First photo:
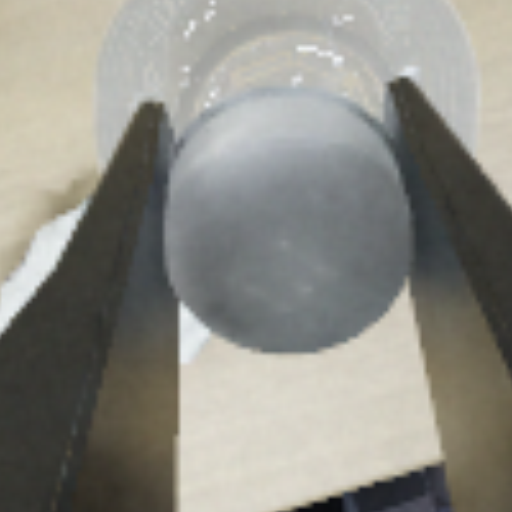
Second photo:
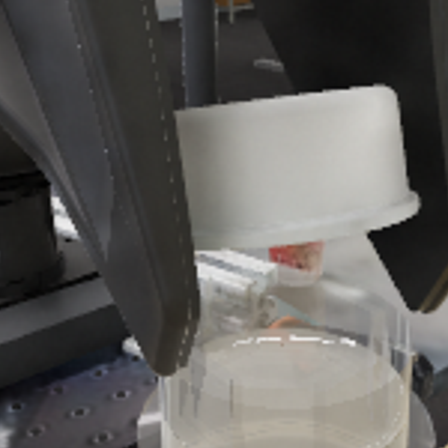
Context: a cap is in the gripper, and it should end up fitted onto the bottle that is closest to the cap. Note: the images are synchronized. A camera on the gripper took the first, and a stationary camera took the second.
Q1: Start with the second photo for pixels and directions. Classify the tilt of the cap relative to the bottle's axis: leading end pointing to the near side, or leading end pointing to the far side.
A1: near side
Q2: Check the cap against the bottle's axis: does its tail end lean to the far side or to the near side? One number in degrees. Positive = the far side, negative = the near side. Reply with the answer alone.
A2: 15
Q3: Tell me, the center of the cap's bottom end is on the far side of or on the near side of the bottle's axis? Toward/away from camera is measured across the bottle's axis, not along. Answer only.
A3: far side
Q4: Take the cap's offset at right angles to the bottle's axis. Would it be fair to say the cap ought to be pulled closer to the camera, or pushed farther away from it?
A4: pulled
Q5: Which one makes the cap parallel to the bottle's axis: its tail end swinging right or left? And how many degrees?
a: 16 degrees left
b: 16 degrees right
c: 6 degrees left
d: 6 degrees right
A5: d
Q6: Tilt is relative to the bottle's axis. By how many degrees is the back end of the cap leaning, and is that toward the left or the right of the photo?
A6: 6°, toward the left.
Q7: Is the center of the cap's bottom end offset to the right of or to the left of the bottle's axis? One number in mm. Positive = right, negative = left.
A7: -0.8
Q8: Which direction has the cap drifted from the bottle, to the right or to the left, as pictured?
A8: It has drifted to the left.
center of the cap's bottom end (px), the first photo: (284, 201)
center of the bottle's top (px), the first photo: (293, 140)
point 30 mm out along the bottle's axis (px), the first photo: (303, 175)
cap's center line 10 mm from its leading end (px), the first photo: (287, 241)
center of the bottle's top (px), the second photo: (283, 328)
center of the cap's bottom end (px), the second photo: (274, 221)
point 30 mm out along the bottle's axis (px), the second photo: (282, 21)
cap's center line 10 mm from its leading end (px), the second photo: (263, 123)
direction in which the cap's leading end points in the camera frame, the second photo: [0.12, 0.98, 0.12]
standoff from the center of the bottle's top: 8.9 mm
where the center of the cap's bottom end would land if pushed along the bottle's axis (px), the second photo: (275, 298)
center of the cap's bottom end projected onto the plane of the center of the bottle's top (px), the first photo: (282, 189)
